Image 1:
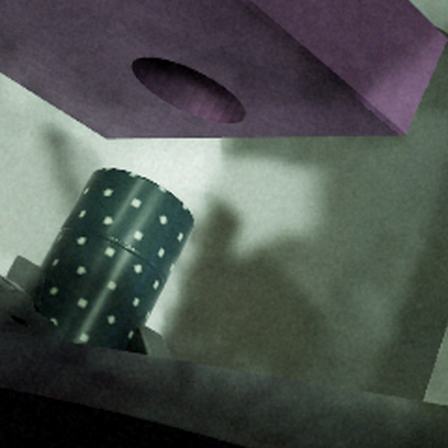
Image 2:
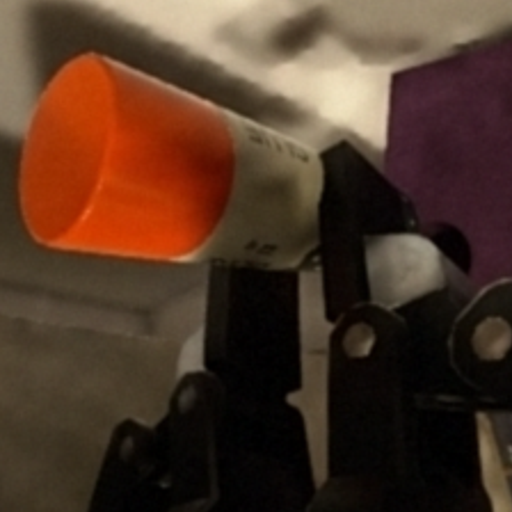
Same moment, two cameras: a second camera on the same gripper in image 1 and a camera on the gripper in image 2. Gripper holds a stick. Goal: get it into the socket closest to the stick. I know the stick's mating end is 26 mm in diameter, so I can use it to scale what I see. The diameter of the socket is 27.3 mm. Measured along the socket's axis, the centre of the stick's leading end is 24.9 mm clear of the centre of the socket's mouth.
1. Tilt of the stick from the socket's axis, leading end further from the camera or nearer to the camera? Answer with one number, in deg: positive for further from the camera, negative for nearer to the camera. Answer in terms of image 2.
10
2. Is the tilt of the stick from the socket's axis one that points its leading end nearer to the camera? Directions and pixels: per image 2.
No
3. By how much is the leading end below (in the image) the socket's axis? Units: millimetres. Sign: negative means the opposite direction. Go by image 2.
-2.4
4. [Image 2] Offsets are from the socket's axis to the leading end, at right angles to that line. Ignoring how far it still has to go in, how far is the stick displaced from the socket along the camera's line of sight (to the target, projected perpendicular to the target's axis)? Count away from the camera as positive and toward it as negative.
+5.0 mm
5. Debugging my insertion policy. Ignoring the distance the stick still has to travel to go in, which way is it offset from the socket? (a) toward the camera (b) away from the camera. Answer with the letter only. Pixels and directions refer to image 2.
b
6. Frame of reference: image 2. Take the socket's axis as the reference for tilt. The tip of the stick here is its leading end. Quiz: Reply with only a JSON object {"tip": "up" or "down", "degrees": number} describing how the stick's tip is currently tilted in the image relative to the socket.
{"tip": "up", "degrees": 5}
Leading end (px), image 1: (143,200)
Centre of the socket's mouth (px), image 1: (188,92)
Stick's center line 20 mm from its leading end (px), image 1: (103,277)
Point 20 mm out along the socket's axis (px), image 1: (149,173)
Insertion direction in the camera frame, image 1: [0.42, -0.90, 0.07]
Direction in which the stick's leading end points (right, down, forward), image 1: [0.43, -0.86, 0.27]
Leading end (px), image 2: (377,230)
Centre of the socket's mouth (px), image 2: (430,263)
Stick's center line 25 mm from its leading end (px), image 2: (328,218)
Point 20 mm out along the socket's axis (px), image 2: (396,248)
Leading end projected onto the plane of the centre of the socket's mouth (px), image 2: (421,250)
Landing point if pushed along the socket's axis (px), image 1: (189,101)
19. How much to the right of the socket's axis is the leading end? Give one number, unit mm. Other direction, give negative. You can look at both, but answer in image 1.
1.1
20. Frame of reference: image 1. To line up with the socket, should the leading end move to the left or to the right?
Left
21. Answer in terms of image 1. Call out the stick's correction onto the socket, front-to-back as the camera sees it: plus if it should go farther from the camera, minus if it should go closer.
-5.4 mm
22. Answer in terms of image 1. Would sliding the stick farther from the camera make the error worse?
Yes
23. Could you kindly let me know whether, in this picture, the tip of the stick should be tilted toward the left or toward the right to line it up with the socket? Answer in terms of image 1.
The tip should be tilted toward the left.
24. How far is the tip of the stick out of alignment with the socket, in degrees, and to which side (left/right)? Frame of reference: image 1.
2 degrees, right
